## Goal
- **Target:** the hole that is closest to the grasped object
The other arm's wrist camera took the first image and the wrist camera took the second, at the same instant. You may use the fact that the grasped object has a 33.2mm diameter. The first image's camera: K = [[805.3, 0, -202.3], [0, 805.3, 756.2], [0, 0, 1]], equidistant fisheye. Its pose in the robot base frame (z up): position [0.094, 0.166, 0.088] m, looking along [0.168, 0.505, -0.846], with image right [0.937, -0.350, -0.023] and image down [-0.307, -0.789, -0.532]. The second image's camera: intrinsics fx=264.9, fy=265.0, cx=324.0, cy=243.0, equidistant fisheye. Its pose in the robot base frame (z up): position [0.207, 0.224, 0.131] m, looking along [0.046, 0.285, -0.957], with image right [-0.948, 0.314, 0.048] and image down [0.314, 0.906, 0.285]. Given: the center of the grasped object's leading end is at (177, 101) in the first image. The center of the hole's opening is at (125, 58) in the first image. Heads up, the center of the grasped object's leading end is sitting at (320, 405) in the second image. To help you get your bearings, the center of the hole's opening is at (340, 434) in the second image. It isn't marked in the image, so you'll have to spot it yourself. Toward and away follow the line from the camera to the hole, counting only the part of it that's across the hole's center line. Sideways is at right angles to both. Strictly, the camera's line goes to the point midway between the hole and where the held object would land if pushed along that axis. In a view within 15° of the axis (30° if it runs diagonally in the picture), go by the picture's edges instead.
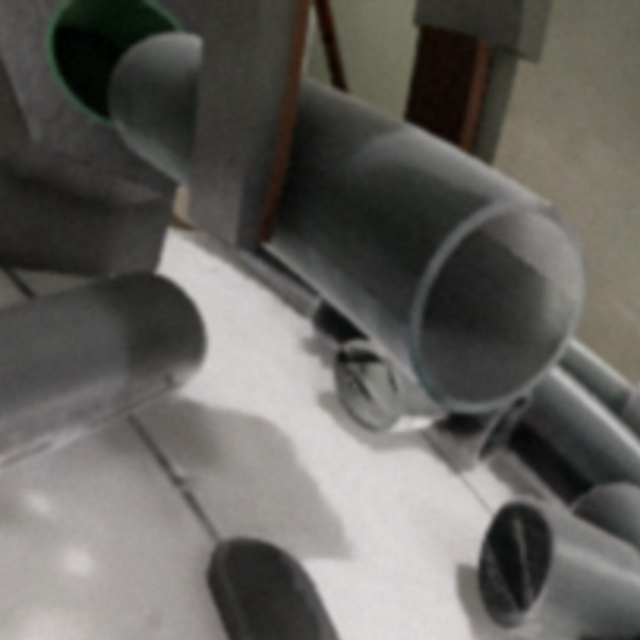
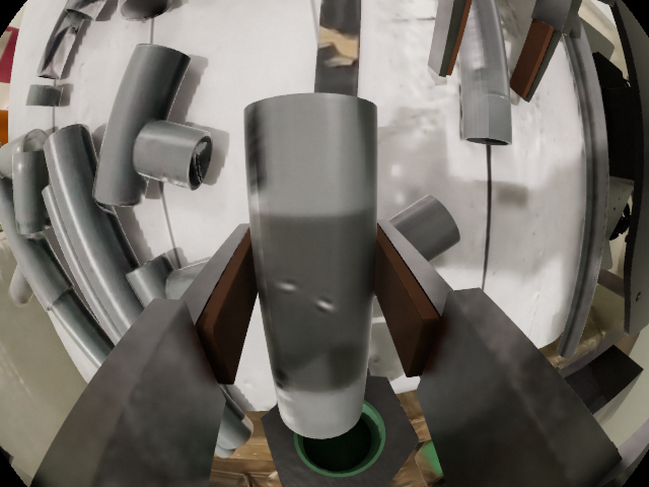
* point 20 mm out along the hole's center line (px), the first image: (165, 37)
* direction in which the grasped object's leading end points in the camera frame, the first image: [-0.06, -0.83, 0.55]
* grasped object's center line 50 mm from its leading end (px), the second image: (316, 301)
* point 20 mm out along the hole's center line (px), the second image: (342, 429)
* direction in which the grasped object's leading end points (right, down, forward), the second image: [0.02, 0.95, 0.31]
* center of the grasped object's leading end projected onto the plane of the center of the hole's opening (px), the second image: (321, 410)
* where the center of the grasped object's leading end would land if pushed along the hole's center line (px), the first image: (156, 109)
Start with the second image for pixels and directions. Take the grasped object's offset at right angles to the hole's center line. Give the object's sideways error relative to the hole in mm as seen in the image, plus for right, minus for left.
-7.9 mm
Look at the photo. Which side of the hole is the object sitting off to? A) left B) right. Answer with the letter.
A
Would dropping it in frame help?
Yes
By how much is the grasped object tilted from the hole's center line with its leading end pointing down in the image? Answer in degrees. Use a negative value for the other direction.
25
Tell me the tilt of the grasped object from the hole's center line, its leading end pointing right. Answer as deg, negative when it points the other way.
1
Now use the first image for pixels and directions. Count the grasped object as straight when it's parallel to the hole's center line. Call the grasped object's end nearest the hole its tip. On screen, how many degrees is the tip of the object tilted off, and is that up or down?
20°, up
